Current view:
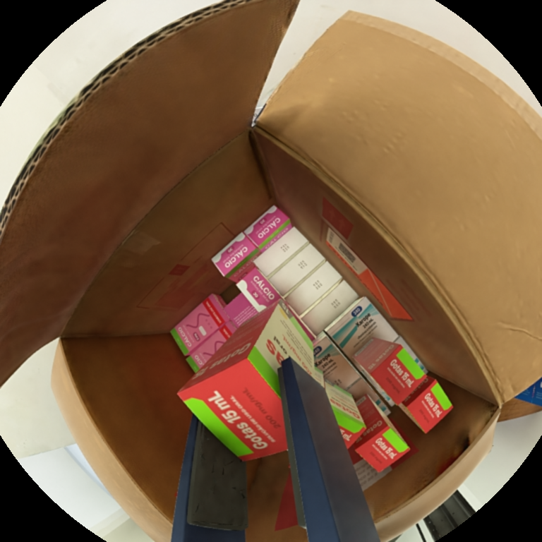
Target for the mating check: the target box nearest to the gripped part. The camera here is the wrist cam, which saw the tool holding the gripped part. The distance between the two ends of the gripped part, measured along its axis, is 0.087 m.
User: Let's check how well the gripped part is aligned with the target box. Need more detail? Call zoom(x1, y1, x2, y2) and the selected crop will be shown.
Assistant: zoom(150, 240, 410, 500)
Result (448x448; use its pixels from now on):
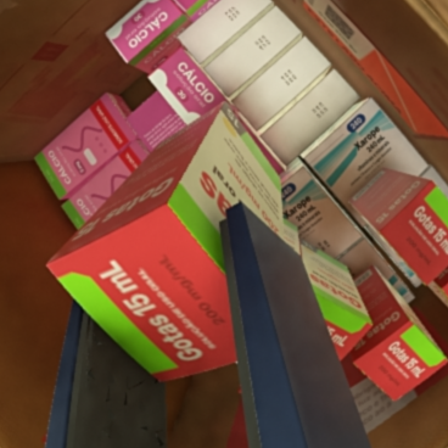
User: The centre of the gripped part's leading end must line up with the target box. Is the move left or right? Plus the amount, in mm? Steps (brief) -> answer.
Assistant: Leading end at x=219, y=161, target box at x=241, y=156
Gap along the axis ≈ 114.8 mm
Pushed straight on, it lands at x=248, y=151
Its miss has a component of 6.8 px right
Scale that way ≈ 1.42 px/mm
Offset = 6.8 / 1.42 = 4.8 mm
Answer: left, 4.8 mm
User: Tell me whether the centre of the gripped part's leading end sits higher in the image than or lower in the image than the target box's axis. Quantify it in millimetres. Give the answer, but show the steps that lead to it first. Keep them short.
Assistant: Leading end at x=219, y=161, target box at x=241, y=156
Gap along the axis ≈ 114.8 mm
Pushed straight on, it lands at x=248, y=151
Its miss has a component of 4.2 px up in the image
Scale that way ≈ 1.41 px/mm
Offset = 4.2 / 1.41 = 3.0 mm
Answer: higher, 3.0 mm
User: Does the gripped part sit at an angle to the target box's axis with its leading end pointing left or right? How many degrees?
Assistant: left, 2 deg
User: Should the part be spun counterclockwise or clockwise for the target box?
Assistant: Counterclockwise
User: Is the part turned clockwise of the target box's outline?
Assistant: Yes.
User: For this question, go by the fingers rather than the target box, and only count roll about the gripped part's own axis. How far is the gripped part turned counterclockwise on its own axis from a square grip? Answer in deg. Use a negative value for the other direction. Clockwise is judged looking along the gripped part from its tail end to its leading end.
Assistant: 0
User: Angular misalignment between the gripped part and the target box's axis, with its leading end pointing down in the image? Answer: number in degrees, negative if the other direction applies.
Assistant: -17
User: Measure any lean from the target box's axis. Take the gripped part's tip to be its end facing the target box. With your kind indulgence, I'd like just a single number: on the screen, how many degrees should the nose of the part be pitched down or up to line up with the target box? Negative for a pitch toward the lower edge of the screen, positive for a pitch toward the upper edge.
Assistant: -17°
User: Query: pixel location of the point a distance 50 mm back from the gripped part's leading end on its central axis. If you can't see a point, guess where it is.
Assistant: x=196, y=223
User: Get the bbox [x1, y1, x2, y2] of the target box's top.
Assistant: [200, 110, 284, 197]
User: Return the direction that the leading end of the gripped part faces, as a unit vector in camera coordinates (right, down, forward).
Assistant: [0.15, -0.07, 0.99]
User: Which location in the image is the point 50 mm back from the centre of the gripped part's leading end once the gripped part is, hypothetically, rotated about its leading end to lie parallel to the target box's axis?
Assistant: x=187, y=172
